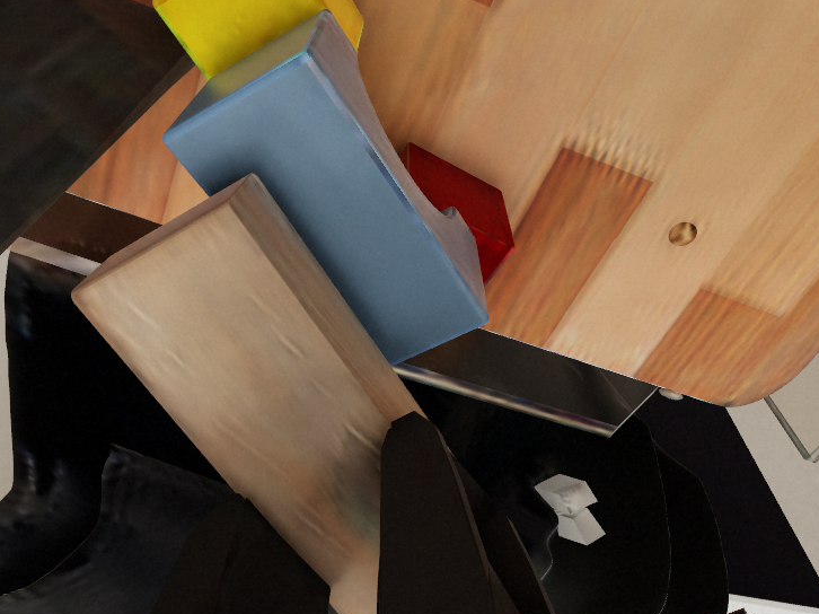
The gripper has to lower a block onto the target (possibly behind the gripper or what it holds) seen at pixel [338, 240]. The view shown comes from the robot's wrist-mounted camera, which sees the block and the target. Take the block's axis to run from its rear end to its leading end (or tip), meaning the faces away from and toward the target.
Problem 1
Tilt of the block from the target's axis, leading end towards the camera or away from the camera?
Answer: away
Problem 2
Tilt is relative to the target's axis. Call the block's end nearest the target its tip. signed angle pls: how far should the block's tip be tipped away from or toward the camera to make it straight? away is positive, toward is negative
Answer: -9.2°
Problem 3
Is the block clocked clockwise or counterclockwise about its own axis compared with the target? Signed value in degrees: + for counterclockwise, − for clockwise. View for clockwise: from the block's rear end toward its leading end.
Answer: 1.0
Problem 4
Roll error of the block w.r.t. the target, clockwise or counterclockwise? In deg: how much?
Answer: counterclockwise, 1.0°
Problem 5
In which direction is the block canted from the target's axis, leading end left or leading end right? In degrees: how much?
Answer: right, 3.8°
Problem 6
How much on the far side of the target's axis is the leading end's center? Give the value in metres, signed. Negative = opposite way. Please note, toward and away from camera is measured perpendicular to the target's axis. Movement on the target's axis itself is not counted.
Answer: 0.0292
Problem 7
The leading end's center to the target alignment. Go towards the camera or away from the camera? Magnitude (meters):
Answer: towards, 0.0292 m
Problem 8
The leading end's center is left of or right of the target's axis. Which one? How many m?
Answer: right, 0.0039 m
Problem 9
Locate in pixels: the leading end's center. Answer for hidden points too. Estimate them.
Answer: (335, 415)
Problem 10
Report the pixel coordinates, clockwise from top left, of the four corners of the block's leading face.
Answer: (114, 252), (253, 169), (523, 554), (398, 605)
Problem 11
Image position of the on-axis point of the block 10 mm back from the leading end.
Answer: (326, 455)
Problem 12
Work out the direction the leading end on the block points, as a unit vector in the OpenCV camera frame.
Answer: [0.03, -0.33, 0.94]
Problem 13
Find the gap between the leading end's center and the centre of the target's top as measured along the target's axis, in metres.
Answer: 0.0124 m
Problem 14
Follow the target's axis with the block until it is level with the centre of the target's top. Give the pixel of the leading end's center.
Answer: (341, 366)
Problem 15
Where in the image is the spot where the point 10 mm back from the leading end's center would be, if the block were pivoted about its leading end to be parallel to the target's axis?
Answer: (329, 462)
